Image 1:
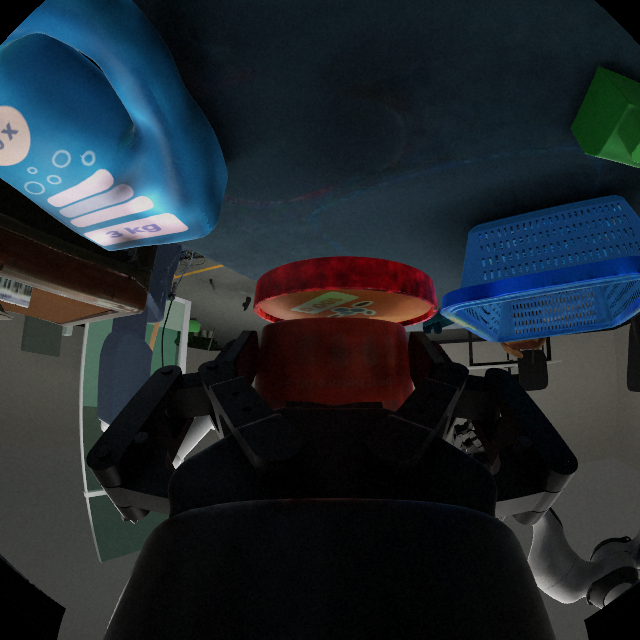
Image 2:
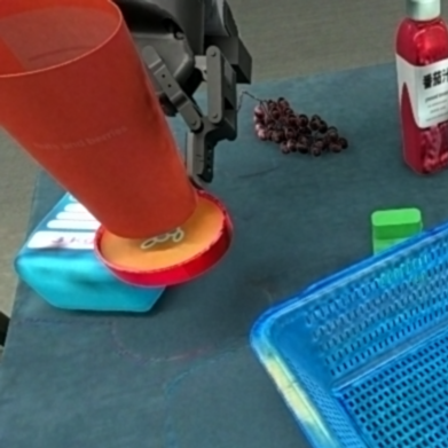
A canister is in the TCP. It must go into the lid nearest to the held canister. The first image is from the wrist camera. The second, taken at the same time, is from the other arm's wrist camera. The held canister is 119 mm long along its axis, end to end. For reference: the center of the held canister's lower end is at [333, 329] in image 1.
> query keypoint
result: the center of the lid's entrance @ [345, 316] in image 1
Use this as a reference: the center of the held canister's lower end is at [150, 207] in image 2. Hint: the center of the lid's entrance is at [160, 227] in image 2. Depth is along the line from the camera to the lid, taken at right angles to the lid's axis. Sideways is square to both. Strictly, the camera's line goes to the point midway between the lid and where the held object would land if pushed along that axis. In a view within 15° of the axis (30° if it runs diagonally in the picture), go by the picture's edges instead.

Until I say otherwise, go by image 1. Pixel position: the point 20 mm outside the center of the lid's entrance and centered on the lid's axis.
[345, 347]

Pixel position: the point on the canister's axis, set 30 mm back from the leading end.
[333, 380]

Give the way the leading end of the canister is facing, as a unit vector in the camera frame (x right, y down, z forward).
[0.01, -0.98, 0.17]

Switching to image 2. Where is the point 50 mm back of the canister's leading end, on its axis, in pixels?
[110, 147]

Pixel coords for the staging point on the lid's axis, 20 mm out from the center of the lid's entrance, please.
[146, 206]

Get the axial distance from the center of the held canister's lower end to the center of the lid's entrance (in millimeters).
11 mm

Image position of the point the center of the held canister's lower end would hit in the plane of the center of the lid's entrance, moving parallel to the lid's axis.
[158, 218]

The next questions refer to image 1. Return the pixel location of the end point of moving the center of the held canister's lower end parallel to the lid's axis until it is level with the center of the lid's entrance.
[334, 311]

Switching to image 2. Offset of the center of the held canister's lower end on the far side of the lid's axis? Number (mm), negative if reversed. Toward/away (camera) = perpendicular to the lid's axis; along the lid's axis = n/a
13

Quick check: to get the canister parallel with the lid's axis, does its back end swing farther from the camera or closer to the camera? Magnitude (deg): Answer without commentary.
farther, 2°

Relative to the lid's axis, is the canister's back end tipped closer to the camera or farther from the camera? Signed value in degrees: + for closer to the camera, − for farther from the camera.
2
